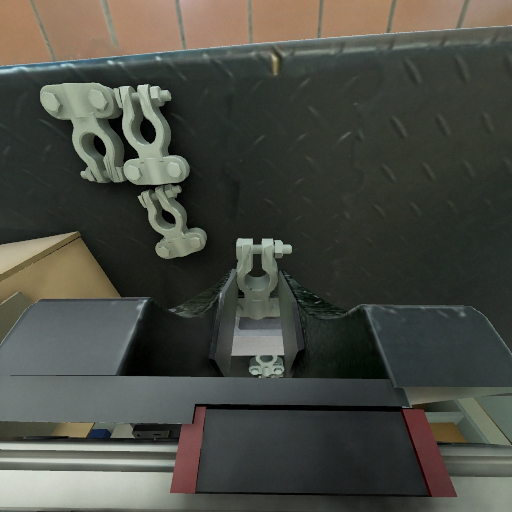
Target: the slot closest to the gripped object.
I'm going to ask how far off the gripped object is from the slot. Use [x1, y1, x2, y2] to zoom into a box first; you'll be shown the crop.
[180, 200, 340, 360]
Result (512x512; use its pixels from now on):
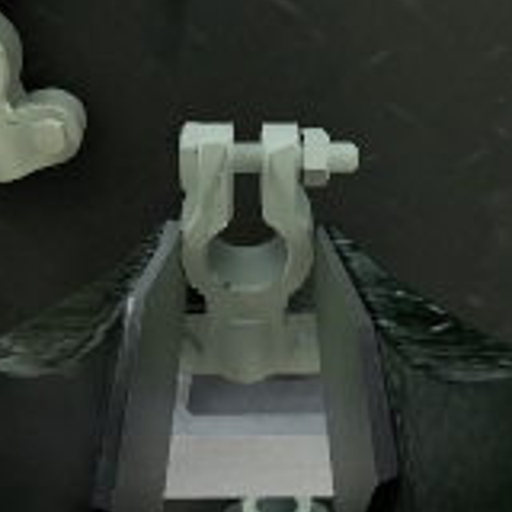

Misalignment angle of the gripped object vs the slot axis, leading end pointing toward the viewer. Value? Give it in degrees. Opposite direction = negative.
13

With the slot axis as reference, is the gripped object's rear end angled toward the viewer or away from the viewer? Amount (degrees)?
13° away

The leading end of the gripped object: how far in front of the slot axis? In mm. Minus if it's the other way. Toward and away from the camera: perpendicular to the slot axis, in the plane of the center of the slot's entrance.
1.0

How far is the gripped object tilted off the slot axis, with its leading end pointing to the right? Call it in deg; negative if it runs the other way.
0

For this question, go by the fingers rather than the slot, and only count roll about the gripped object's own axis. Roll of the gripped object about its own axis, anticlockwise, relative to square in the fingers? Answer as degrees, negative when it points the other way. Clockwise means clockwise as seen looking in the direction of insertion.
1
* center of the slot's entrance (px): [275, 380]
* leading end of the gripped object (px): [245, 357]
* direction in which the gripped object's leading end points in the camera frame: [0.00, 0.85, 0.53]
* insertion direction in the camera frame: [0.01, 0.70, 0.71]
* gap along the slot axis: 12.8 mm
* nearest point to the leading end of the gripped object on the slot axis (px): [276, 354]
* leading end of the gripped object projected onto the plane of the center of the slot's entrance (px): [246, 383]
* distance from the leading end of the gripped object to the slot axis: 7.6 mm
